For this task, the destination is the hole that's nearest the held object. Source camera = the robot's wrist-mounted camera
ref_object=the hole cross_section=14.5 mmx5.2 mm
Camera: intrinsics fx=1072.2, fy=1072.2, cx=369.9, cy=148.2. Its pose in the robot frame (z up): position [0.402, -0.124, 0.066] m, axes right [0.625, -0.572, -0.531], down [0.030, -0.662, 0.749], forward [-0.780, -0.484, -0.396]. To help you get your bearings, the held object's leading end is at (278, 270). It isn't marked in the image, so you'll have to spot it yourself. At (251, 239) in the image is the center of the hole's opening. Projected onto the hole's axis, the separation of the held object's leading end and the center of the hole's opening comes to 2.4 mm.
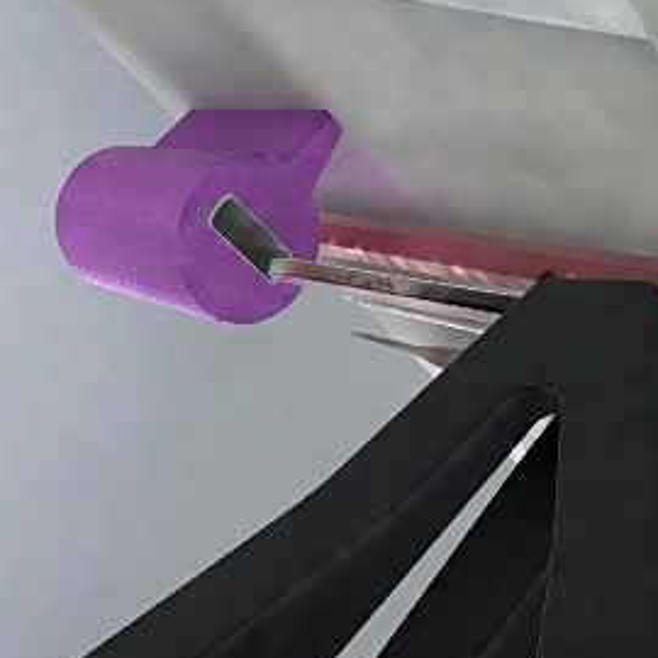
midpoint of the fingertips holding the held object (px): (640, 320)

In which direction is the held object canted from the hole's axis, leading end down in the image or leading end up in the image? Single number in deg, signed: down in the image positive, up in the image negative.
+1

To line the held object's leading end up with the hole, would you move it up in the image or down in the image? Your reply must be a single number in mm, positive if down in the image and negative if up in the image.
-3.6

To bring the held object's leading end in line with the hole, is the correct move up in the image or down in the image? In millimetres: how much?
up, 3.6 mm

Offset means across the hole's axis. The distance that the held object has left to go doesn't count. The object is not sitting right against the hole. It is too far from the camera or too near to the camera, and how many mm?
Too far from the camera, by 4.0 mm.

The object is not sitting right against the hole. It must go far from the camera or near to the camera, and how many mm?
Near to the camera, by 4.0 mm.
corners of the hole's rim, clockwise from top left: (229, 194), (292, 255), (273, 283), (208, 222)

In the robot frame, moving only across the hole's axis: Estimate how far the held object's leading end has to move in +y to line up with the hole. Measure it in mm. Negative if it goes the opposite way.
+5.2
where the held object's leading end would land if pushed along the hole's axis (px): (269, 268)
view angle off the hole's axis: 33°

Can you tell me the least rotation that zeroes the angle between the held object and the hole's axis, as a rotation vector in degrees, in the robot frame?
[0, -4, 5]

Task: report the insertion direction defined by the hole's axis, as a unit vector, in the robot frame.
[-1.00, 0.00, 0.00]

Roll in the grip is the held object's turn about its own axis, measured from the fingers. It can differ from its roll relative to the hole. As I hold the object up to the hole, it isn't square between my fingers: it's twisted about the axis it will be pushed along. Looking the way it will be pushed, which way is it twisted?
Counterclockwise

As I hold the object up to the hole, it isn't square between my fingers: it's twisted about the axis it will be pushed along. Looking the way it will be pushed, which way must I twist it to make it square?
Clockwise

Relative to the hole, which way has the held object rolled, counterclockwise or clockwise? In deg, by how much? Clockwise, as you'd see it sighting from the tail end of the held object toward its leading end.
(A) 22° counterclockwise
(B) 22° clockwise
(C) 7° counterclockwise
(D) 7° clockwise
A

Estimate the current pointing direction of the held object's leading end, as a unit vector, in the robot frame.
[-0.99, 0.09, 0.07]
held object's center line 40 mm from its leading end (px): (496, 308)

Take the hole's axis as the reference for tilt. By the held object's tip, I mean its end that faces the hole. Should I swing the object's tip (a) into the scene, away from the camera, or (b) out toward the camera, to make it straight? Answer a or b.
a

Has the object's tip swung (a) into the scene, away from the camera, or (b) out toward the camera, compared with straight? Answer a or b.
b
